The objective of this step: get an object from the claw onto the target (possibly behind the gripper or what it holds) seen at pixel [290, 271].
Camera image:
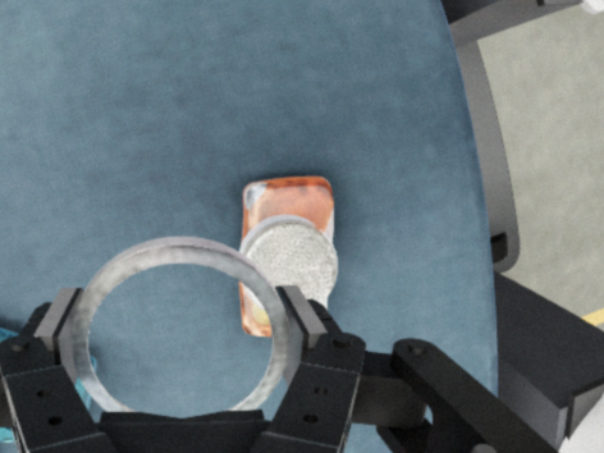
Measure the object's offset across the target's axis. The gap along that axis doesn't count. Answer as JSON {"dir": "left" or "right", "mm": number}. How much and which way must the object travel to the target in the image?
{"dir": "right", "mm": 52}
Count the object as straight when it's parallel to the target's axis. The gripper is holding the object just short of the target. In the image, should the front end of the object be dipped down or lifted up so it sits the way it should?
down
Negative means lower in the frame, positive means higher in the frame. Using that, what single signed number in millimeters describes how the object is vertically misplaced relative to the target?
+16 mm
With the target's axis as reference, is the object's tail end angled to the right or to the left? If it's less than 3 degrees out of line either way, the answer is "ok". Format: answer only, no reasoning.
Right
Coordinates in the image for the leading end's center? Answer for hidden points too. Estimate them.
[180, 338]
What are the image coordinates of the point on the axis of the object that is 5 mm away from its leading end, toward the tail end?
[180, 346]
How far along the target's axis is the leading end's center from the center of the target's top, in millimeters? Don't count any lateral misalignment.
Can't tell exactly from this far: probably 116 to 145 mm. A closer look would help.
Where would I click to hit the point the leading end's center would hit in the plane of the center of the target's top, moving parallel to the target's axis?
[200, 243]
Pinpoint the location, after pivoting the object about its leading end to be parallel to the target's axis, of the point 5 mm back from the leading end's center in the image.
[178, 345]
